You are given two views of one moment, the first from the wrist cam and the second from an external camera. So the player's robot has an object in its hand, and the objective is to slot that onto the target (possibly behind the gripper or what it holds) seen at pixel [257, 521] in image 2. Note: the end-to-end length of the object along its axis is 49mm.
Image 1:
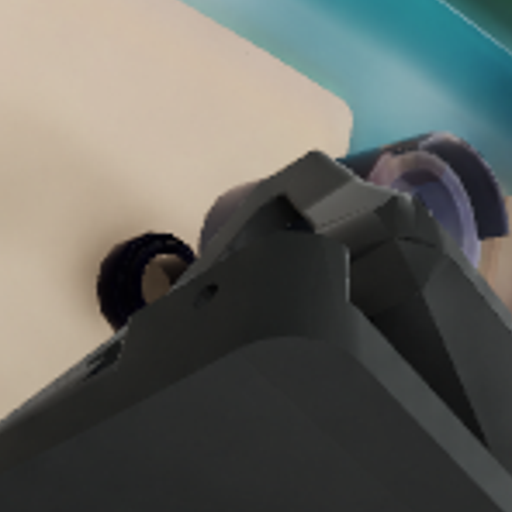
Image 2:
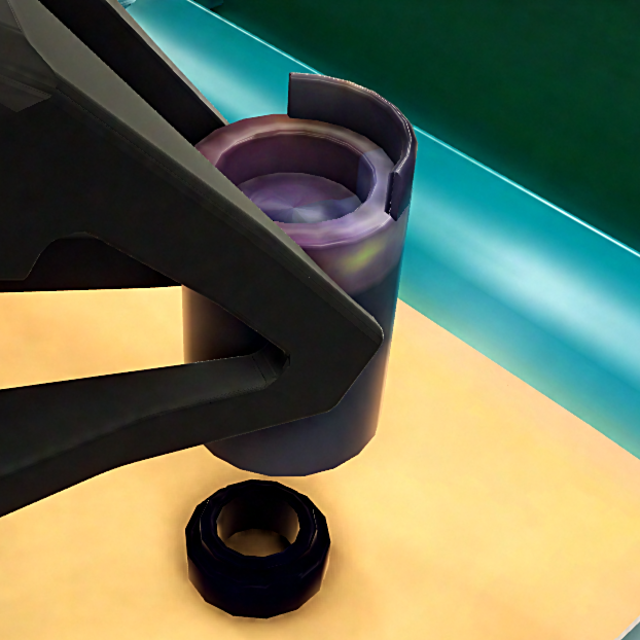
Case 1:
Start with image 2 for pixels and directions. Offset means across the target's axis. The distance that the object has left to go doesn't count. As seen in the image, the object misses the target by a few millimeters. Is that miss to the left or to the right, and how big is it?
To the right, 4 mm

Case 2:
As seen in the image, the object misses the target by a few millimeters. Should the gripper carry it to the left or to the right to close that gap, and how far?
To the left, 4 mm
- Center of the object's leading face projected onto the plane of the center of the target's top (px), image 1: [180, 274]
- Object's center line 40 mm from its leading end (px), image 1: [412, 230]
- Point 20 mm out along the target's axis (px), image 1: [227, 276]
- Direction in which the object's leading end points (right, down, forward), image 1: [-0.64, 0.23, 0.74]
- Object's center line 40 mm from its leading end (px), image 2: [294, 193]
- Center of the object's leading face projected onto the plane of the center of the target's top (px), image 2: [278, 516]
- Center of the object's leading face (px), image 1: [258, 259]
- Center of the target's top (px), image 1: [171, 286]
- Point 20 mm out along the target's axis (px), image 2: [259, 440]
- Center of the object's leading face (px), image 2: [283, 406]

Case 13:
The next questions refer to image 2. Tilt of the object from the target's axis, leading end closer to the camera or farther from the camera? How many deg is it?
Farther, 1°

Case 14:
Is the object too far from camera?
Yes

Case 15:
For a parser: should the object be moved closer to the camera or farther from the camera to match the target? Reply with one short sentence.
It should be moved closer to the camera.

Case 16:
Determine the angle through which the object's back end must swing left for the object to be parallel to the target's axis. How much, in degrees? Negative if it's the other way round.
+1

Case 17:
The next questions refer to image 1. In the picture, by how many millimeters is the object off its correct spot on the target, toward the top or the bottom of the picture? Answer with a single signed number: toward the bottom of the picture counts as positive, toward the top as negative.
-2 mm
